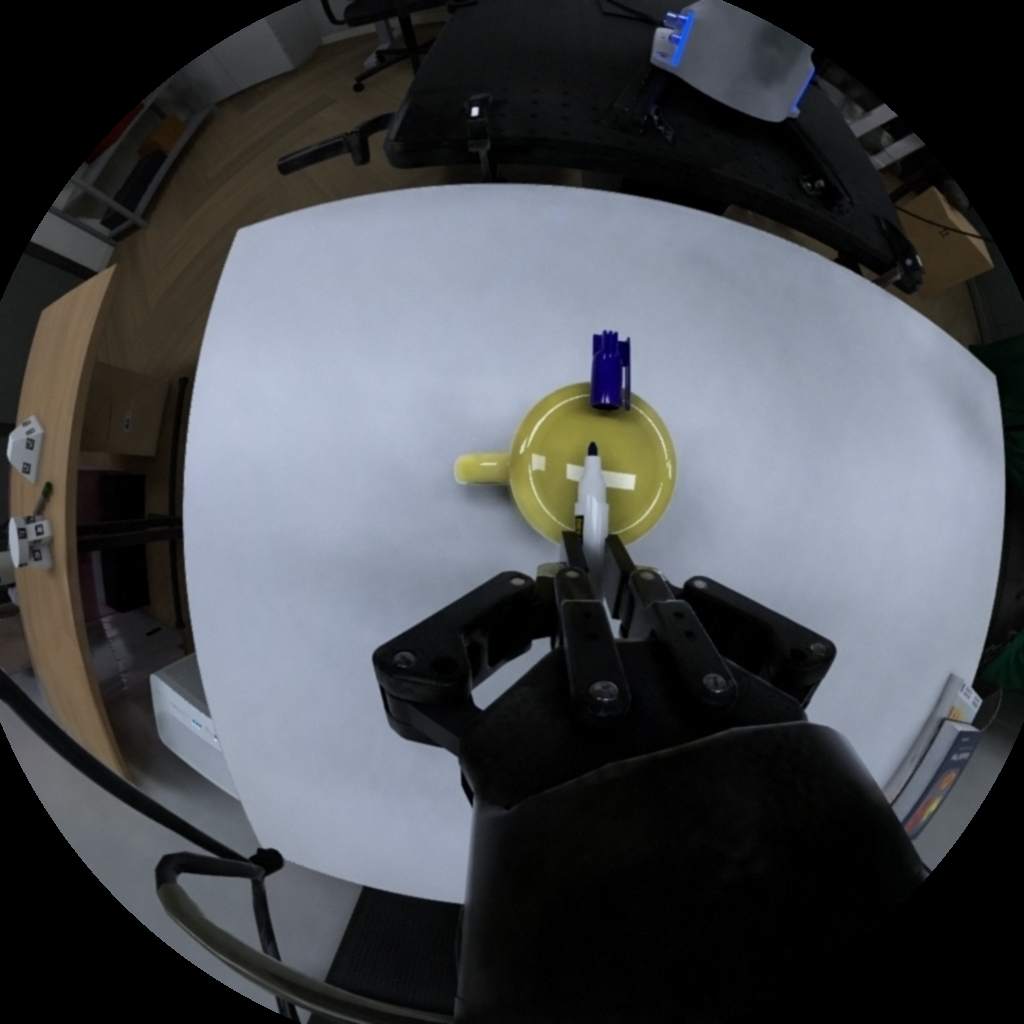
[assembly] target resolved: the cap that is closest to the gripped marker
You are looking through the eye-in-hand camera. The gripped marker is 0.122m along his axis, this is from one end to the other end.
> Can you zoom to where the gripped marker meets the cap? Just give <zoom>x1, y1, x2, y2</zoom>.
<zoom>510, 380, 670, 540</zoom>
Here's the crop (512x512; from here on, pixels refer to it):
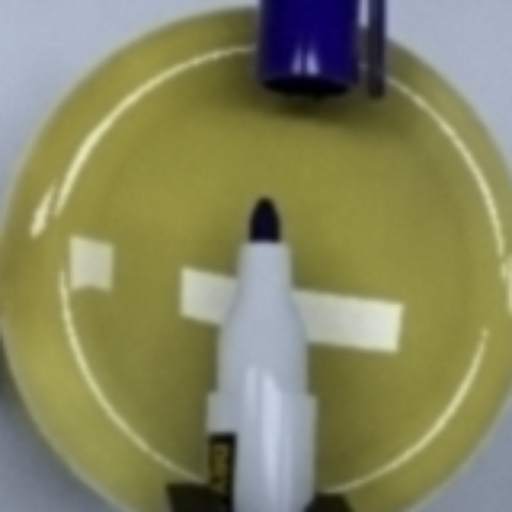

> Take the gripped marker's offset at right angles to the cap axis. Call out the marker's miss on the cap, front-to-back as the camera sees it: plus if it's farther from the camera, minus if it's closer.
-6.8 mm

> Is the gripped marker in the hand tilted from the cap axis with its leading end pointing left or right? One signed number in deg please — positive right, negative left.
-3

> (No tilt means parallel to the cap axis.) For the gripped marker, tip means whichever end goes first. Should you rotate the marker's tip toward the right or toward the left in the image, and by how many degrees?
Toward the right, 3°

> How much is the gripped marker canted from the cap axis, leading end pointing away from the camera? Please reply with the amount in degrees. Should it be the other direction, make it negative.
6

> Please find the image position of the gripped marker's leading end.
(265, 196)

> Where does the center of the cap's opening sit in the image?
(305, 87)

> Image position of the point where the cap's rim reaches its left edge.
(261, 84)

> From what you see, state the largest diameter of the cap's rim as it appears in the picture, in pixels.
88 px

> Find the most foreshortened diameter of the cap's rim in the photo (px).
21 px

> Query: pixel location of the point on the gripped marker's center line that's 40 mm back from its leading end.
(259, 478)

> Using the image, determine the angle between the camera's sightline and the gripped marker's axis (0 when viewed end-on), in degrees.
75°

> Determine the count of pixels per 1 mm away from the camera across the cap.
1.6

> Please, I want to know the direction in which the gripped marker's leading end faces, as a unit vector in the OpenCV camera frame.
[0.04, -1.00, 0.06]

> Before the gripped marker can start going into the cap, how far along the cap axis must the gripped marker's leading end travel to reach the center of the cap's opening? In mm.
18.1 mm

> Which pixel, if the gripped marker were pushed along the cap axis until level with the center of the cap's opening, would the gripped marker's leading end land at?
(272, 73)

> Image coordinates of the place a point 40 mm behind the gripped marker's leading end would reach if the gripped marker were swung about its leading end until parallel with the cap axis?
(243, 476)

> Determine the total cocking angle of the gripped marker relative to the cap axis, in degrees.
7°
